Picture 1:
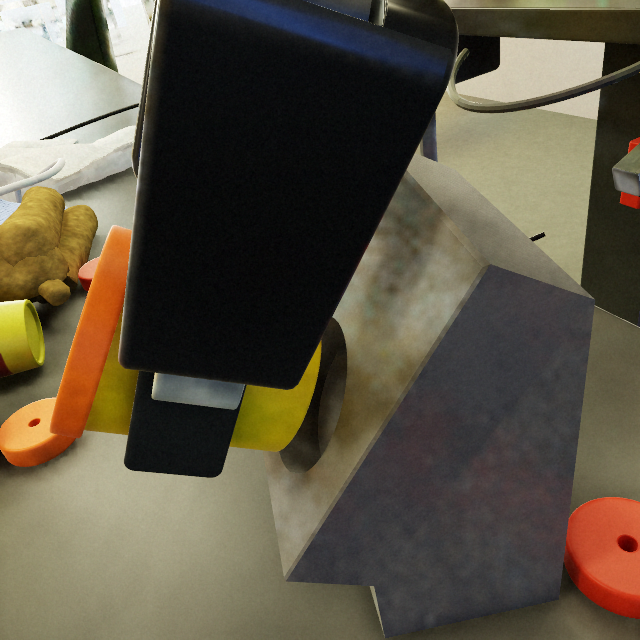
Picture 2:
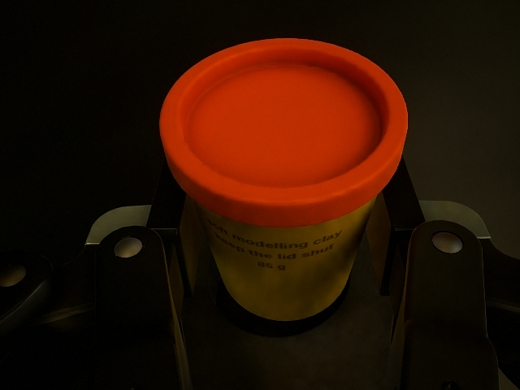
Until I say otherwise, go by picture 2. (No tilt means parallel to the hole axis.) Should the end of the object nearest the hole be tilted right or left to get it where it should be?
right
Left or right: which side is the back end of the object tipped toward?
Right
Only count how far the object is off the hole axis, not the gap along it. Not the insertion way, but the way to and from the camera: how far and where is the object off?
1.1 mm too close to the camera
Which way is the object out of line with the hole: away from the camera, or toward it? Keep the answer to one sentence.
It is out of line toward the camera.
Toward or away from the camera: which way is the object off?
Toward the camera
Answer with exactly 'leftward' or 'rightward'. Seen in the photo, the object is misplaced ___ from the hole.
rightward
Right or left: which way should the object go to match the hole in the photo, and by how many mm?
Left, 2.0 mm
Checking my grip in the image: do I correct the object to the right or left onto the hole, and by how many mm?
Left, 2.0 mm
